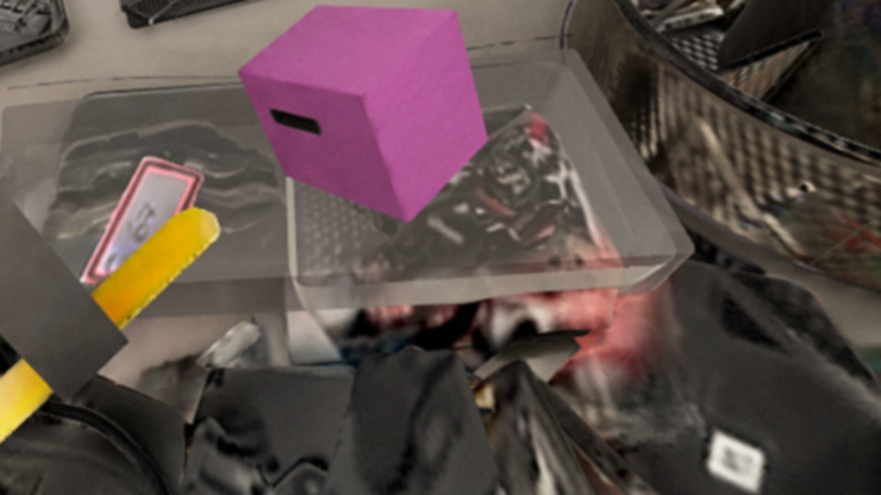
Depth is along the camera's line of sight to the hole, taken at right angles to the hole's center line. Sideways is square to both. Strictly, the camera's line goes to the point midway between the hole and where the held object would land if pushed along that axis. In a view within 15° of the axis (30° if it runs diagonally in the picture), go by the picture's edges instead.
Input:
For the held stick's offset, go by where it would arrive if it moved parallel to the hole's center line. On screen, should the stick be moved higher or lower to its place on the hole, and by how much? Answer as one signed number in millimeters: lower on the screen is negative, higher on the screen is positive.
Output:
+2.7 mm
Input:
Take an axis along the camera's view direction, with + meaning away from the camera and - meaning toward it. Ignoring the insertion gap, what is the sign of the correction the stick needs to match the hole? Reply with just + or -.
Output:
-
